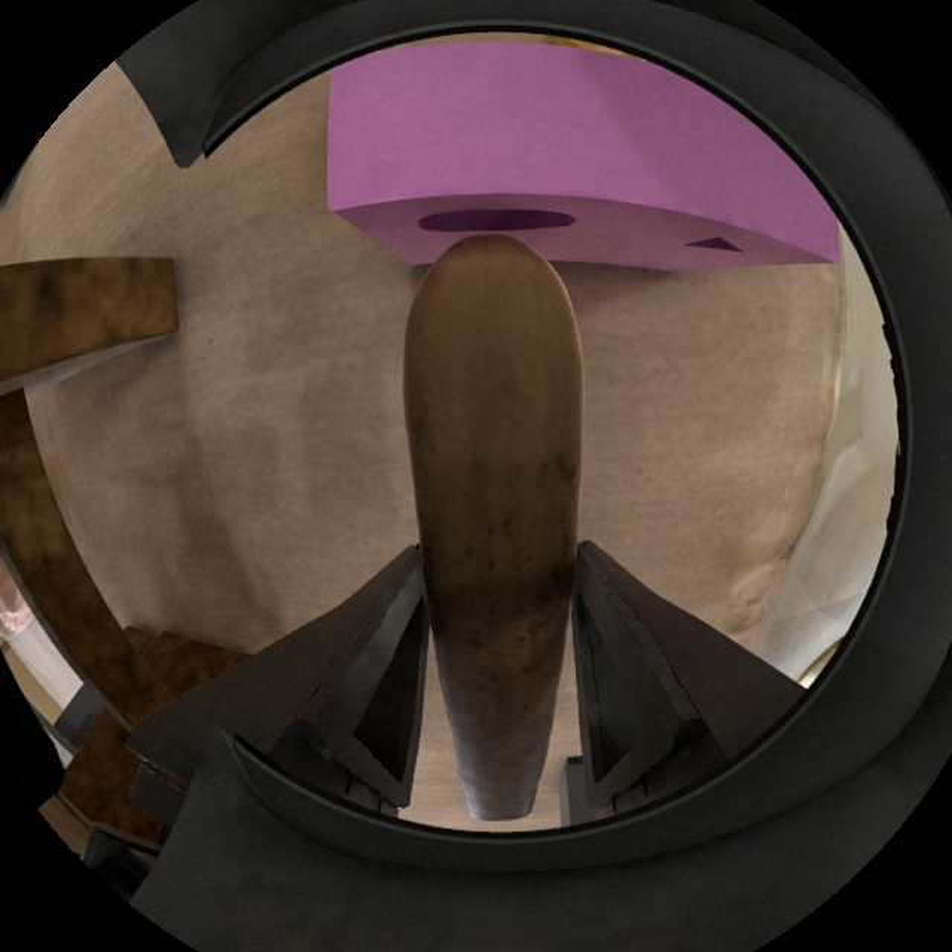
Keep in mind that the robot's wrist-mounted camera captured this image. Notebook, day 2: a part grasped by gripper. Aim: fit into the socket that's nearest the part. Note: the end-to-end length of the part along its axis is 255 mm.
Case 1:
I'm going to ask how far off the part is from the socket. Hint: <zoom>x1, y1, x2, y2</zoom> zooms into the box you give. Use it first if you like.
<zoom>220, 0, 810, 590</zoom>
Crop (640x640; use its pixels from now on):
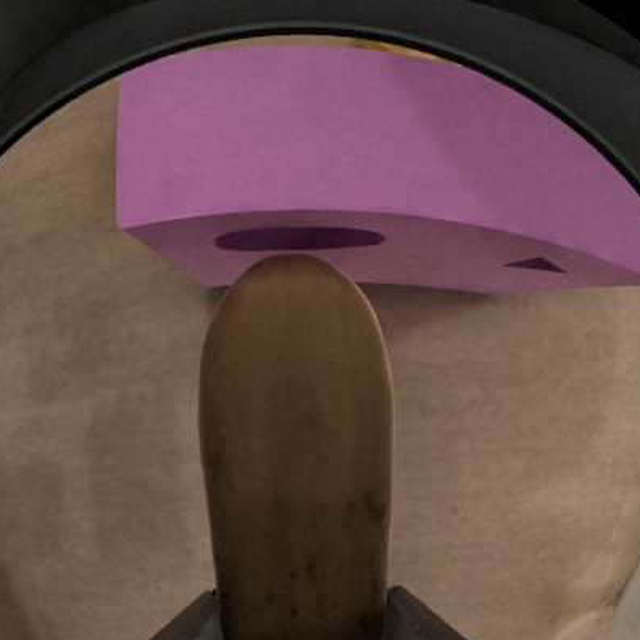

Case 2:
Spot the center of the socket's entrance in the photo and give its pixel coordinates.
[299, 239]

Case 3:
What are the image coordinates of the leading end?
[289, 254]

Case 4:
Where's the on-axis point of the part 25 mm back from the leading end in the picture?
[295, 381]

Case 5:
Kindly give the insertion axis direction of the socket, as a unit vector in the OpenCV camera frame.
[-0.04, -0.91, -0.41]

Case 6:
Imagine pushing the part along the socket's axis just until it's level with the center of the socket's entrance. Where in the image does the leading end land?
[288, 237]

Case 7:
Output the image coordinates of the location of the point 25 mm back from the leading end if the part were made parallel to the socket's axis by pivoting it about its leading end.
[294, 380]

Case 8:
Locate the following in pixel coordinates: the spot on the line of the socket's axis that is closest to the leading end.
[300, 255]

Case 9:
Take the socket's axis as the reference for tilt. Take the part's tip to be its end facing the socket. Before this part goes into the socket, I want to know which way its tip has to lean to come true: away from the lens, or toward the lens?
Toward the lens

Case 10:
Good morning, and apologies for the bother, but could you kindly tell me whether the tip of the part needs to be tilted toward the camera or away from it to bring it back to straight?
Toward

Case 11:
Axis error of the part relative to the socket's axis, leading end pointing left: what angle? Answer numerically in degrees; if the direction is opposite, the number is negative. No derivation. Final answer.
0

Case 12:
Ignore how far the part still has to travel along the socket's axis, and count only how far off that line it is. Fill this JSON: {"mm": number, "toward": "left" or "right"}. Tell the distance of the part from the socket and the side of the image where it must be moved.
{"mm": 2, "toward": "right"}

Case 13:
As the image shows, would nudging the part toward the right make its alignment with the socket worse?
No

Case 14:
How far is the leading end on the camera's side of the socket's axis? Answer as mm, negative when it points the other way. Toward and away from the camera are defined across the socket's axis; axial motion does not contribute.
+2
